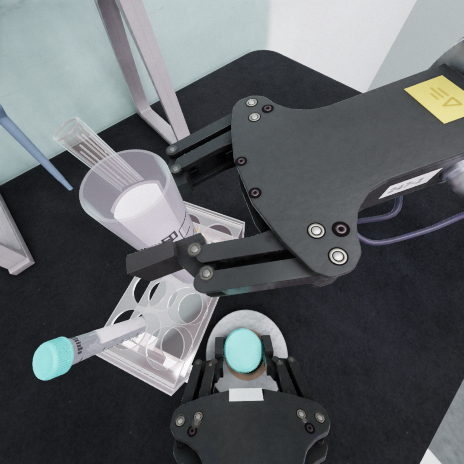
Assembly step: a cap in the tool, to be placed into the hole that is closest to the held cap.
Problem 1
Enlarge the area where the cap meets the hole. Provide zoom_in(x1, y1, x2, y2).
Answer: zoom_in(200, 290, 300, 390)
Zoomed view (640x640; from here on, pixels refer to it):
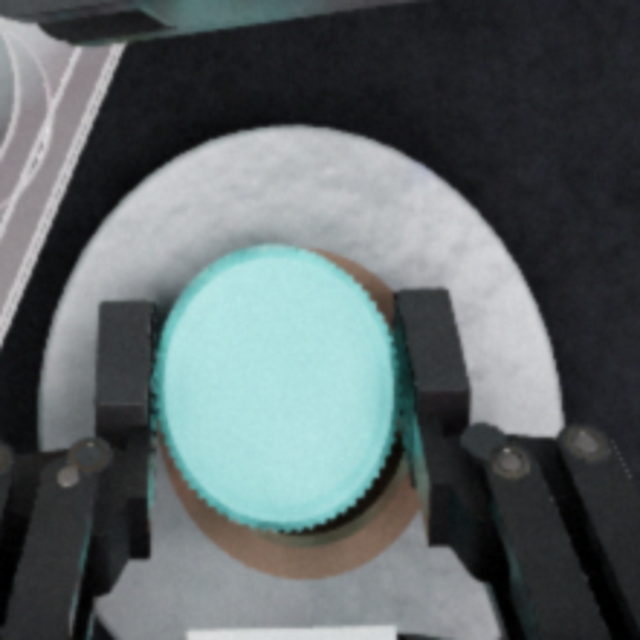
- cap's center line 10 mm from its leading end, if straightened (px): (276, 384)
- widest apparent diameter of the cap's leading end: 276 px
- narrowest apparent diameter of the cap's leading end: 238 px
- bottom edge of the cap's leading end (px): (277, 520)
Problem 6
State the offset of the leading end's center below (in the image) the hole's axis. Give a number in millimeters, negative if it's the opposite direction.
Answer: -4.4
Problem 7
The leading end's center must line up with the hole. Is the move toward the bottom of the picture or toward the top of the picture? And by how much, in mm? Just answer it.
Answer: 4.4 mm down
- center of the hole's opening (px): (299, 405)
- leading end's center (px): (274, 377)
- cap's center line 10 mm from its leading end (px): (277, 382)
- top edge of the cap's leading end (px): (272, 245)
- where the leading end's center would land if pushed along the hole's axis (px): (273, 371)
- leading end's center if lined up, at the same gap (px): (301, 413)
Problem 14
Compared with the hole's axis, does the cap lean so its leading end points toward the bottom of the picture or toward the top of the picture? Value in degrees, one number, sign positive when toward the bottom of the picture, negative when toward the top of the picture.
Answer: 1.5
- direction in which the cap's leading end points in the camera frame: [0.01, 0.45, 0.89]
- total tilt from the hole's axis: 1.6 deg
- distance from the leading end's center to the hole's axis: 5.8 mm
